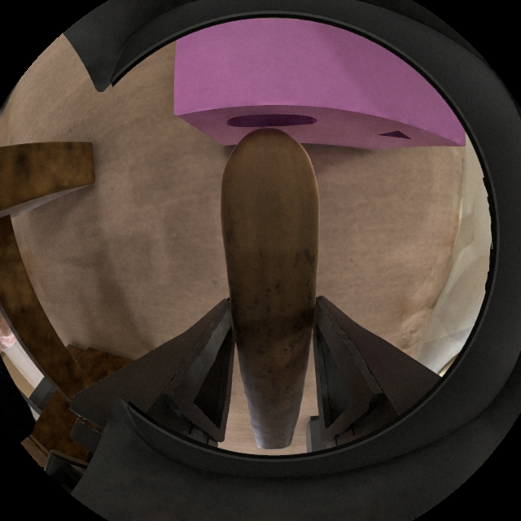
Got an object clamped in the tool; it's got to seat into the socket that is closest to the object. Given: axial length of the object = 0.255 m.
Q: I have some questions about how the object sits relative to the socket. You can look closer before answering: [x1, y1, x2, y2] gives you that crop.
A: [110, 60, 420, 370]
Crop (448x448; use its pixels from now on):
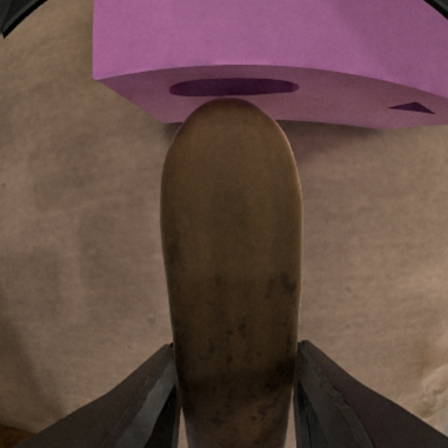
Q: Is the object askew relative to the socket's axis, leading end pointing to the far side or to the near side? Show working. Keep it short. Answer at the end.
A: Leading end at [226, 98]
50 mm back along its center line: [233, 281]
If it were straight, that would be at [232, 278]
The difference has a component of 3.9 px to the near side
At about 1.35 px/mm, that's 3.9 / 1.35 = 2.9 mm
Its back end leans asin(2.9 / 50) = 3° that way, so its leading end points to the far side
So: Far side
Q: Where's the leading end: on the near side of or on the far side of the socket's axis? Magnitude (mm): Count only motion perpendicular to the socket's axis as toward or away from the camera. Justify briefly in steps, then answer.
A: Leading end at [226, 98], socket at [233, 87]
Gap along the axis ≈ 2.4 mm
Pushed straight in, it lands at [226, 89]
Its miss has a component of 1.6 px to the far side
Scale that way ≈ 0.88 px/mm
Offset = 1.6 / 0.88 = 1.8 mm
So: Far side, 1.8 mm
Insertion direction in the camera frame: [-0.04, -0.91, -0.41]
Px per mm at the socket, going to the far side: 0.9
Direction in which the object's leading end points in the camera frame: [-0.04, -0.93, -0.36]
